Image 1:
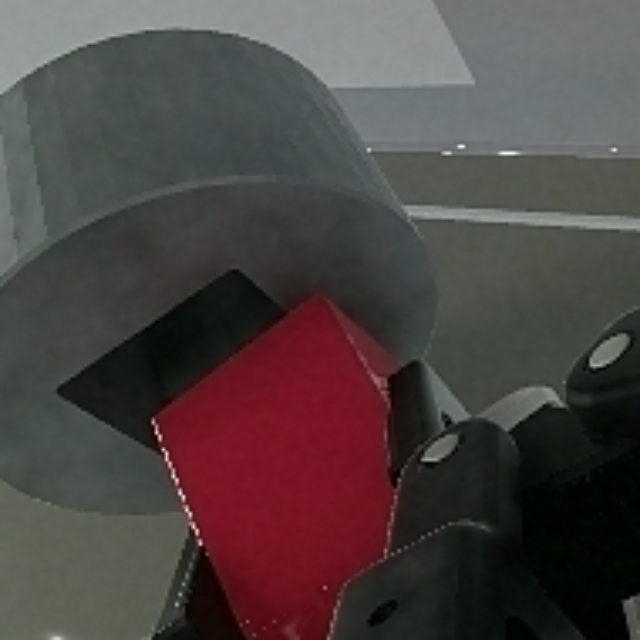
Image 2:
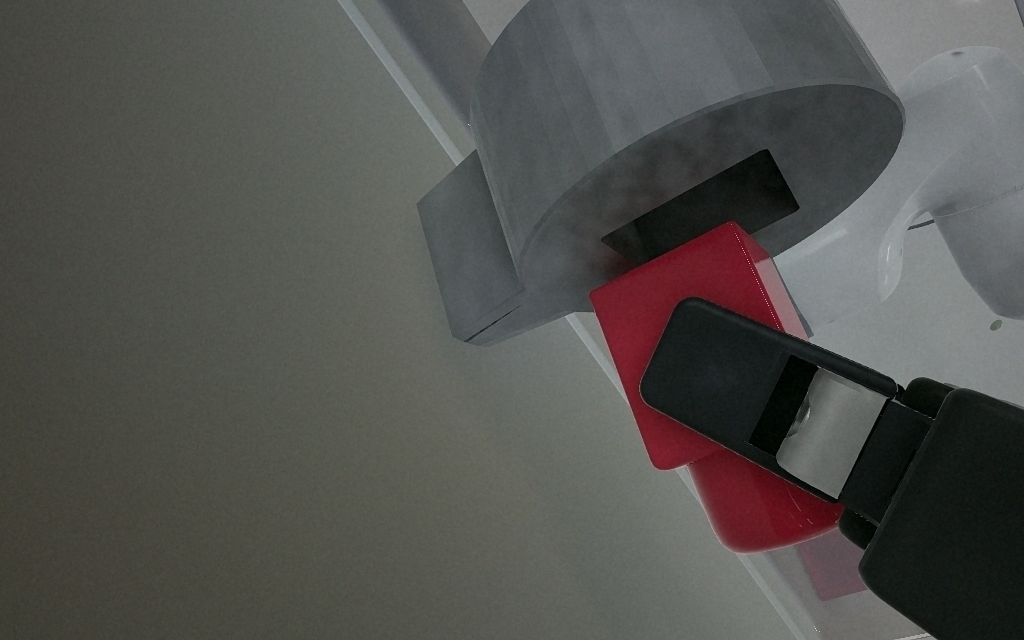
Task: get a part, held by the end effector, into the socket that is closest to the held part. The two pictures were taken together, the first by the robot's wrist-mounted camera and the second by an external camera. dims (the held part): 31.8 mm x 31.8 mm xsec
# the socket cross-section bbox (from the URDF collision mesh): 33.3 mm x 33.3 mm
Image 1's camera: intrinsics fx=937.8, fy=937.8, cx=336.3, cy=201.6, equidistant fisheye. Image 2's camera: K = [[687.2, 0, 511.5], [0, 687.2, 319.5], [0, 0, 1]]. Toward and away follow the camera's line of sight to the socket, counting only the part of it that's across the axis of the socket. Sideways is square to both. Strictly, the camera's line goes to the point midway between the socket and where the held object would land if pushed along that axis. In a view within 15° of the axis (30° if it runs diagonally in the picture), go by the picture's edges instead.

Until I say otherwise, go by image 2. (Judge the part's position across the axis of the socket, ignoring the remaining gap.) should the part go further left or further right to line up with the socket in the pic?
further right
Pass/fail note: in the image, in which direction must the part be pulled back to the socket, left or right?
Right
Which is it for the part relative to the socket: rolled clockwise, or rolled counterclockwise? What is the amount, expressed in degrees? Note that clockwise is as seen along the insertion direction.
counterclockwise, 1.5 deg
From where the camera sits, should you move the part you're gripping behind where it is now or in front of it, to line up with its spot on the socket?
In front
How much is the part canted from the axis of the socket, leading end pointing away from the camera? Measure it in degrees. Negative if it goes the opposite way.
-3.9
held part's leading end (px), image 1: [287, 396]
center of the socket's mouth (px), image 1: [205, 379]
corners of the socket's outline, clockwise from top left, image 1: [51, 391], [235, 266], [346, 365], [183, 467]
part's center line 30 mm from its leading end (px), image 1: [370, 555]
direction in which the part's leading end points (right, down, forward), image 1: [-0.40, -0.61, 0.68]
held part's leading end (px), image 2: [681, 272]
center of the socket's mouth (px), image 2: [704, 223]
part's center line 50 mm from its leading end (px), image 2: [779, 503]
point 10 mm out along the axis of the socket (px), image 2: [724, 266]
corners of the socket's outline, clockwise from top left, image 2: [598, 239], [767, 146], [800, 209], [658, 280]
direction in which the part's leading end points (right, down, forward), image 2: [-0.30, -0.90, 0.30]
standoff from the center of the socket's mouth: 4.0 mm
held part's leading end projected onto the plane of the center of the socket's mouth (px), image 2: [674, 255]
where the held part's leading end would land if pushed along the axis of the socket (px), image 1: [279, 376]
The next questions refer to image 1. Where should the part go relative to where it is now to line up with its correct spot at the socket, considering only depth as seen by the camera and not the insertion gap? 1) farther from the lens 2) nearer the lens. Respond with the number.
2
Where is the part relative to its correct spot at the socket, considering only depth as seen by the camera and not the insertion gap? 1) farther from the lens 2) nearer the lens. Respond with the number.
1
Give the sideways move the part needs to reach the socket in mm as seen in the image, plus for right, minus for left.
-10.8 mm
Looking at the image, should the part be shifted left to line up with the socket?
Yes
